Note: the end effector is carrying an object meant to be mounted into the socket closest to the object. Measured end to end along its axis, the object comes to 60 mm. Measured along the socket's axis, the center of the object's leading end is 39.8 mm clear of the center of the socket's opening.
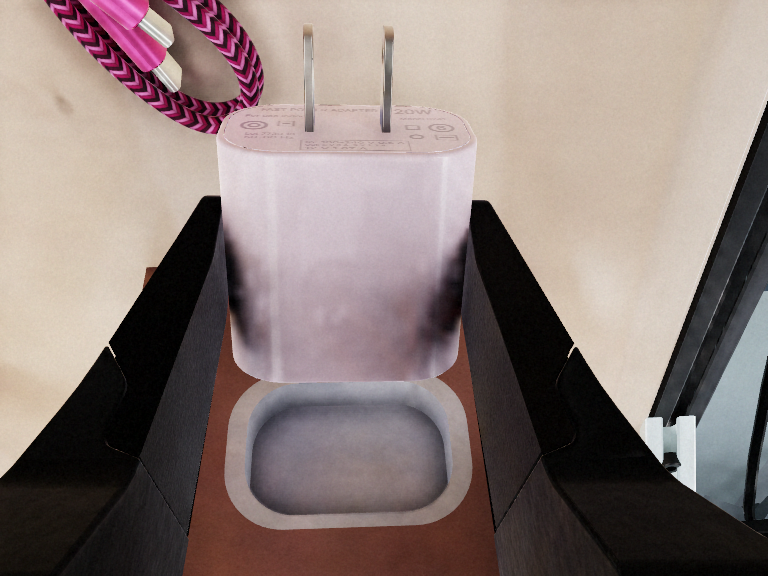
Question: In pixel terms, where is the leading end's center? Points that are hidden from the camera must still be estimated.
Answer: (346, 341)

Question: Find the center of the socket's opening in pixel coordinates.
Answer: (348, 444)

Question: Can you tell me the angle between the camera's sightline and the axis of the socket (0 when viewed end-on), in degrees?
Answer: 27

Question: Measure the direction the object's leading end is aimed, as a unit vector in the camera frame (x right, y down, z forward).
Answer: [-0.03, 0.88, 0.48]

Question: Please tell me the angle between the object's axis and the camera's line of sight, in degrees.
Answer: 57

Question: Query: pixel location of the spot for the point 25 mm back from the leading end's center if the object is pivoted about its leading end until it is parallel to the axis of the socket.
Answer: (344, 259)

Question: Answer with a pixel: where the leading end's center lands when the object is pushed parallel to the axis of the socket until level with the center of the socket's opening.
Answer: (347, 435)

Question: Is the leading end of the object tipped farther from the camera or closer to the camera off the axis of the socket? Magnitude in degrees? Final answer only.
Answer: 23° closer

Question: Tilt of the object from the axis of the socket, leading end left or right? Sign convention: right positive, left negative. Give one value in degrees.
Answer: -1

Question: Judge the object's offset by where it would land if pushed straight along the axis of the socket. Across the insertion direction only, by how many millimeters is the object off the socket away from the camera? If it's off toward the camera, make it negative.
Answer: +2 mm

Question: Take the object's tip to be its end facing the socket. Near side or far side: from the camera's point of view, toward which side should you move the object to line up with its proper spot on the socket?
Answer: Near side
